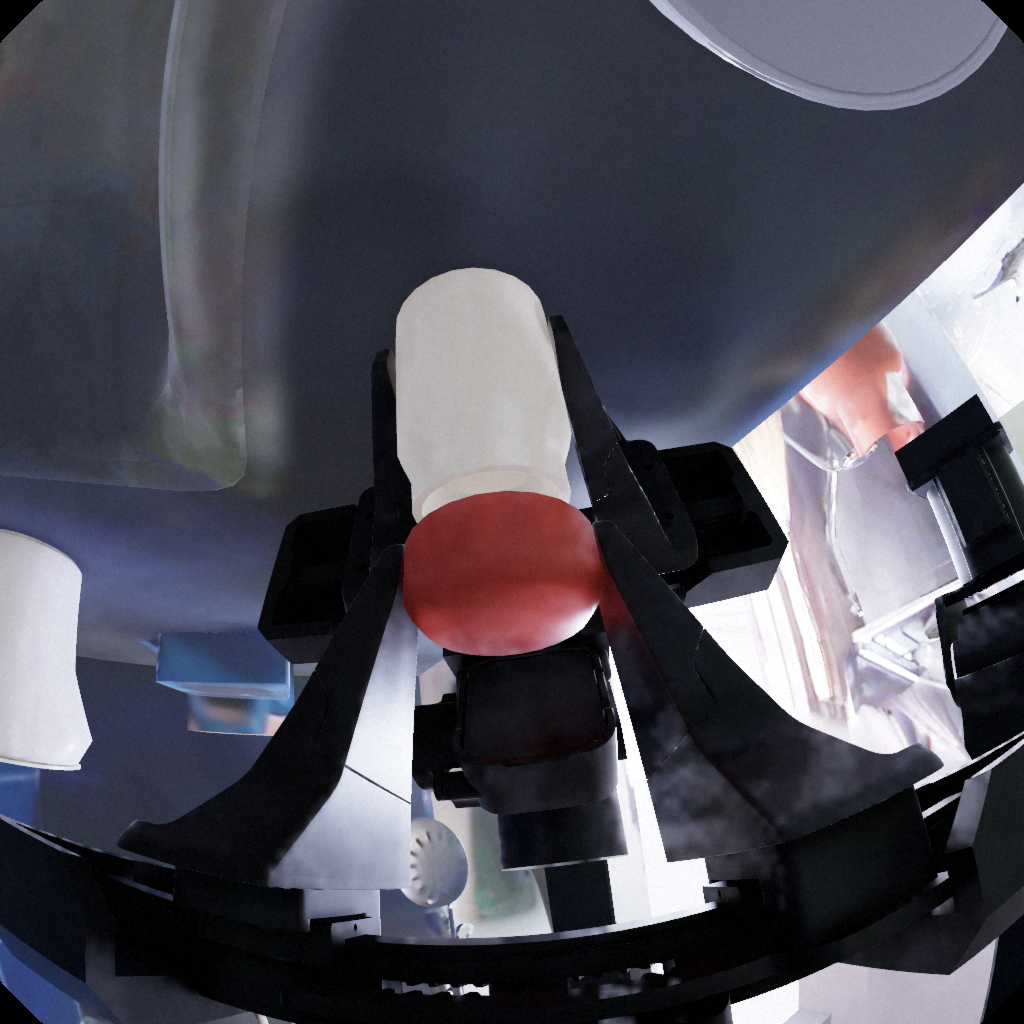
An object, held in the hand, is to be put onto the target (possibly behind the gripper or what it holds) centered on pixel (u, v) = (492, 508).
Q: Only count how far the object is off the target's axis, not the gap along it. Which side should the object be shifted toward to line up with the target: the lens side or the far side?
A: the lens side
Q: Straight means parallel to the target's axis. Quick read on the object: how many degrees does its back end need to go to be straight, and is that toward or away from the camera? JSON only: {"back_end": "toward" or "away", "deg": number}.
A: {"back_end": "away", "deg": 12}
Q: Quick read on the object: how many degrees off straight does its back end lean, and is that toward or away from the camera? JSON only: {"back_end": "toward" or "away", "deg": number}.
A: {"back_end": "toward", "deg": 12}
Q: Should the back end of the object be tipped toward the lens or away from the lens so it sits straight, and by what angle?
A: Away from the lens, 12°
